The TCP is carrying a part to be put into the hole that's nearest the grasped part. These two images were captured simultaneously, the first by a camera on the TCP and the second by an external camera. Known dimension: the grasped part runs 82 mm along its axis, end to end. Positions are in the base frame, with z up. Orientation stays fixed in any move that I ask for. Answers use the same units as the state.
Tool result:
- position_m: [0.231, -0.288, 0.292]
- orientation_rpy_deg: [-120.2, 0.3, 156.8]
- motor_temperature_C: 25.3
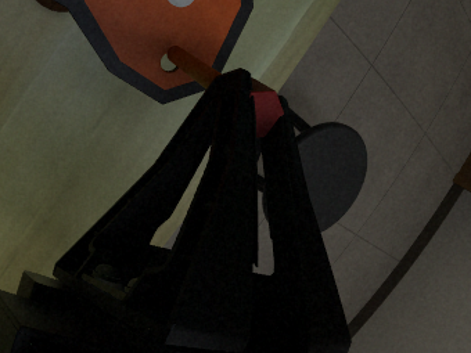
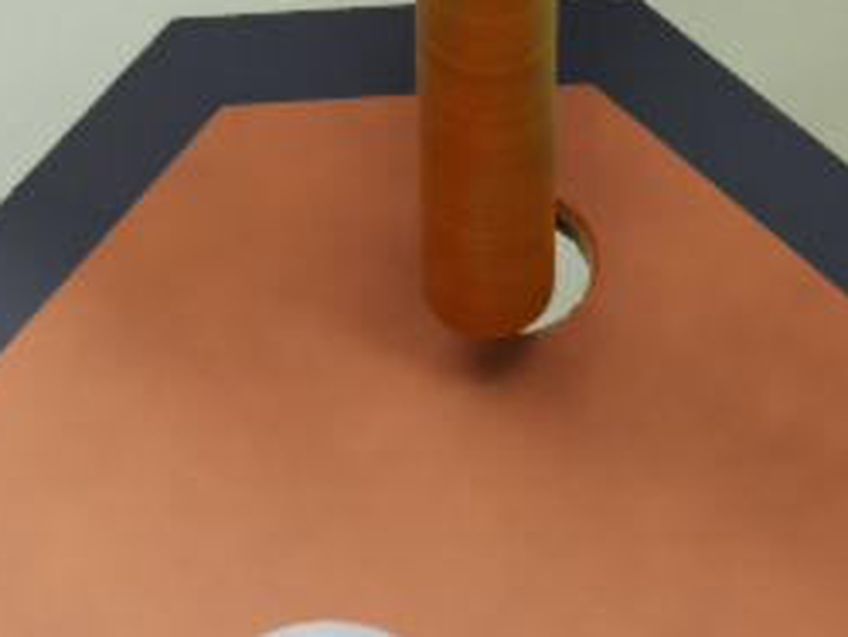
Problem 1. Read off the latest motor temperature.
25.3 C
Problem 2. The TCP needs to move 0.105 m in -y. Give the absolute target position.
[0.231, -0.393, 0.292]
